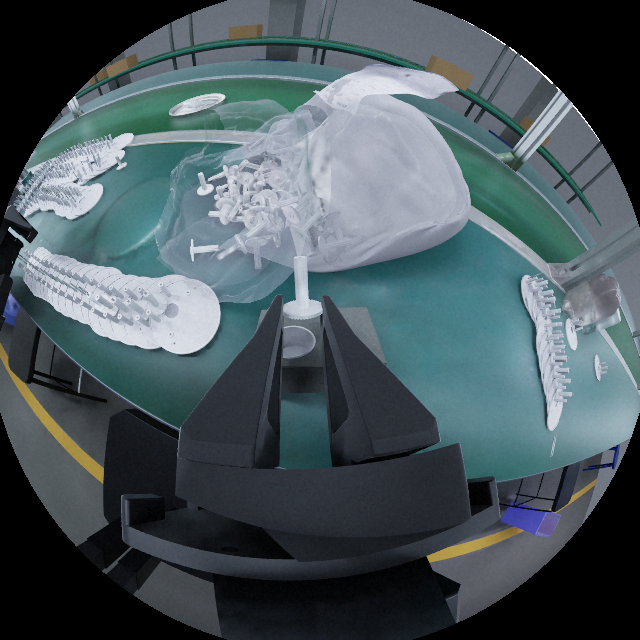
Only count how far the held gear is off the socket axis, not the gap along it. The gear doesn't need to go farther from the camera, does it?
Yes, it does.
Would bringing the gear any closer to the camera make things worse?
Yes
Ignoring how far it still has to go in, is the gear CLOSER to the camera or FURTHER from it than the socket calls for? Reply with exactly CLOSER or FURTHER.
CLOSER
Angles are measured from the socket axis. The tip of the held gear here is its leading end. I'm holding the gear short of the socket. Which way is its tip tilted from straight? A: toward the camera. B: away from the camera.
A
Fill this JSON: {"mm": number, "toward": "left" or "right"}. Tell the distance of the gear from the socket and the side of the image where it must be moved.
{"mm": 7, "toward": "left"}
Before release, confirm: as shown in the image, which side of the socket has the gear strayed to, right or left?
Right
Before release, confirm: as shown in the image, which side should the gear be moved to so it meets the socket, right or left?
Left
